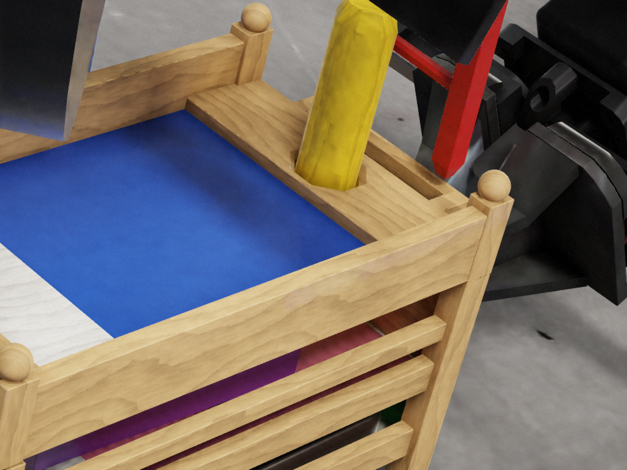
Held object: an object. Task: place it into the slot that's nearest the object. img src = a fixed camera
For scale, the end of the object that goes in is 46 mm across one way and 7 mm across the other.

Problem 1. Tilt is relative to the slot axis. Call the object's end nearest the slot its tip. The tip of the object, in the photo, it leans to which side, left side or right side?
right
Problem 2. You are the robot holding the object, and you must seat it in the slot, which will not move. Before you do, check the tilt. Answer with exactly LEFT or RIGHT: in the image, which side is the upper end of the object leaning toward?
LEFT
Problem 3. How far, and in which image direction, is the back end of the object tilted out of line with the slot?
2° to the left
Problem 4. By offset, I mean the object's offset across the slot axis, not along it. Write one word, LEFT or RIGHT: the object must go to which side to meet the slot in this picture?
LEFT
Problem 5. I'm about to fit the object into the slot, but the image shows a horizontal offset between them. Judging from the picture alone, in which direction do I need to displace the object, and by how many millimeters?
Left, 3.8 mm.
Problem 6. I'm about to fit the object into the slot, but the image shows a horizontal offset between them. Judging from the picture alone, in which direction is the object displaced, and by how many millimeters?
Right, 3.8 mm.
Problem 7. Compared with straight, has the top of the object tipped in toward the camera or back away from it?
It has tipped 7 degrees in toward the camera.
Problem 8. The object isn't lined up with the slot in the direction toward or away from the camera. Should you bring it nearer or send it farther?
Nearer
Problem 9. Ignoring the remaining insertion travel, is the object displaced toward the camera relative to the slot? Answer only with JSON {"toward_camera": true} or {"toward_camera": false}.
{"toward_camera": false}
